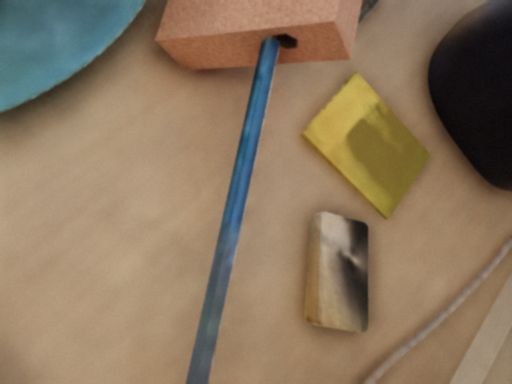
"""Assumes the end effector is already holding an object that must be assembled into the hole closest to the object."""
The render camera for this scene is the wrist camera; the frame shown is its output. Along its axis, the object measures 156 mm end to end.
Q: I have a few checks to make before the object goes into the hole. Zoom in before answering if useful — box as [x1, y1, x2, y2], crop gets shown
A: [210, 20, 310, 120]
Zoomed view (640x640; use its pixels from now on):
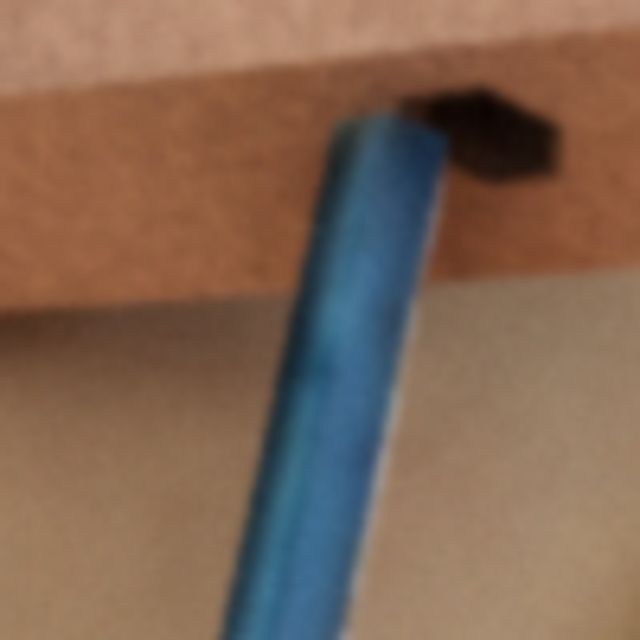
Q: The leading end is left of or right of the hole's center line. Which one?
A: left
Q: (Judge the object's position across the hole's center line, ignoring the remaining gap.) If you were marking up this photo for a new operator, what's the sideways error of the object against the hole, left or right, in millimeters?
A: Left, 5 mm
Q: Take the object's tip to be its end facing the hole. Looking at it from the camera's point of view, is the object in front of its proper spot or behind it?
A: behind
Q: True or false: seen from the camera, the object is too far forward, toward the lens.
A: False
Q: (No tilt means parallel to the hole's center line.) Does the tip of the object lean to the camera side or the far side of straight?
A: It leans to the camera side, by 3°.
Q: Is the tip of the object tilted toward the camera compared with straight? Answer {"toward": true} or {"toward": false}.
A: {"toward": true}
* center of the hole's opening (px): [485, 136]
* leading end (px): [396, 139]
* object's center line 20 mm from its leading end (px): [330, 441]
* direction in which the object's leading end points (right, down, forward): [0.20, -0.96, 0.20]
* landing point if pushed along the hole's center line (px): [398, 133]
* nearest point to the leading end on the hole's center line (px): [484, 142]
